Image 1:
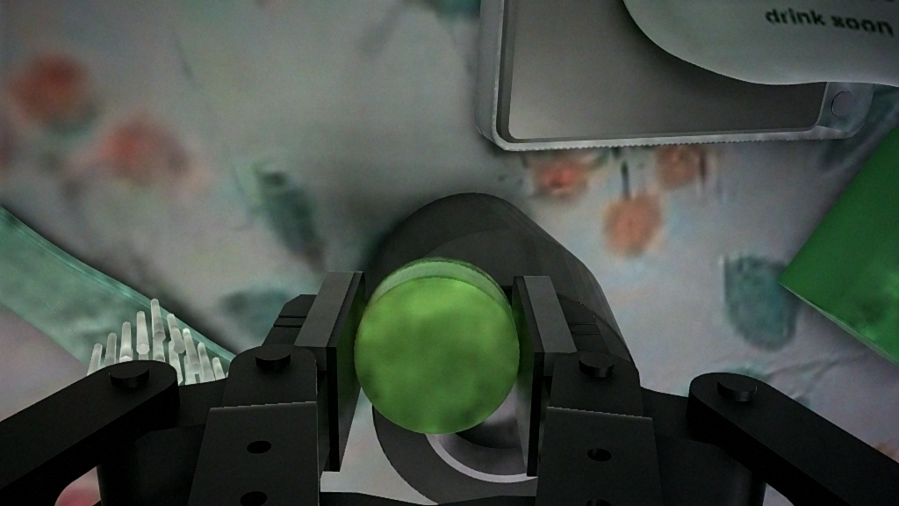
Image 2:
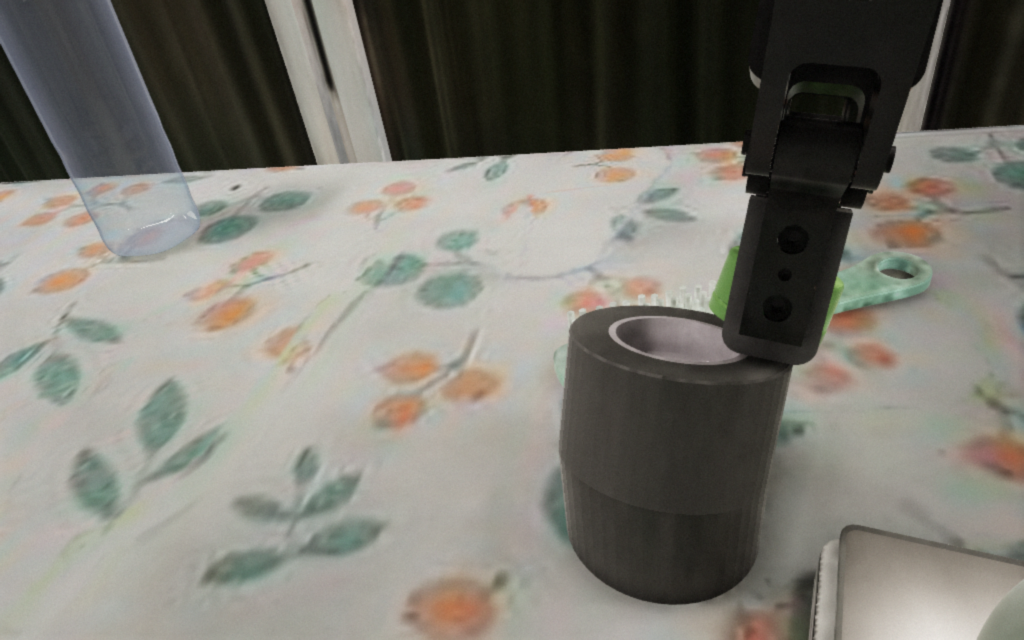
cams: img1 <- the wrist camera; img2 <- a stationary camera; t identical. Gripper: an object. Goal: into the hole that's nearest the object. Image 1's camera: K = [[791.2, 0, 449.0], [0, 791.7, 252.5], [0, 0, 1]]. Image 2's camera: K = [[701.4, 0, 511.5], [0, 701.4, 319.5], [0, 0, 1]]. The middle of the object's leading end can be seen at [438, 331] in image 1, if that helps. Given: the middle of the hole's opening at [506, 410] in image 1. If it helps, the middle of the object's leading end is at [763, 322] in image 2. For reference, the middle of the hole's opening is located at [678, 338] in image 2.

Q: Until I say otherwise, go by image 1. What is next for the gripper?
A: Swing the object's tail end 10° away from the camera, pivoting on its leading end. Move the object 13.2 mm right and 21.0 mm away from the camera. Then guide it straight in.
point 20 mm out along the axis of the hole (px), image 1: [512, 468]
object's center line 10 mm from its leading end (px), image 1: [437, 346]
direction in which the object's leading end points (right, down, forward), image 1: [0.01, -0.18, 0.98]
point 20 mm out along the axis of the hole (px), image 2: [689, 263]
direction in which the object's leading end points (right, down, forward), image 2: [-0.23, 0.90, 0.37]
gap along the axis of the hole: 3.8 mm
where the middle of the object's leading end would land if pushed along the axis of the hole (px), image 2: [761, 335]
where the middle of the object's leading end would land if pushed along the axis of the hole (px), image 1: [438, 323]
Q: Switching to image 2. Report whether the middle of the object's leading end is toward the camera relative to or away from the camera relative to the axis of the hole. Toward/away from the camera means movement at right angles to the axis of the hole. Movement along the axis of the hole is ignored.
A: away
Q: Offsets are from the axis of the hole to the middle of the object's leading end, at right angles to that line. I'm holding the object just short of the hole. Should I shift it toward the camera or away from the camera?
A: I should shift it toward the camera.
